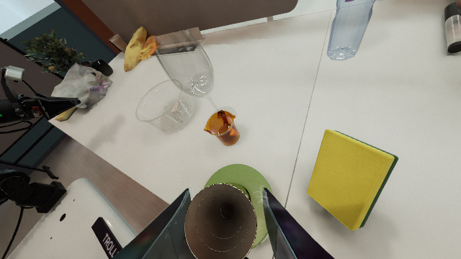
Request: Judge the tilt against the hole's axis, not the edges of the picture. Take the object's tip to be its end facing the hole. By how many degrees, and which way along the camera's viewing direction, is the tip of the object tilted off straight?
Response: 19° away from the camera
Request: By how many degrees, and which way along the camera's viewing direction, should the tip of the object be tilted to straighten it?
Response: 19° toward the camera
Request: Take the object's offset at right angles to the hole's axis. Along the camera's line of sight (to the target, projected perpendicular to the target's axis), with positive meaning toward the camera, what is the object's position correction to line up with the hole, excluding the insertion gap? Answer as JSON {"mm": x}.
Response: {"mm": -3}
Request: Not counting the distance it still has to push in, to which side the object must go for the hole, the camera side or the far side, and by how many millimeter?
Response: To the far side, 3 mm.
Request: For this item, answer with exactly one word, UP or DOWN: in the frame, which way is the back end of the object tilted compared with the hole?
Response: DOWN
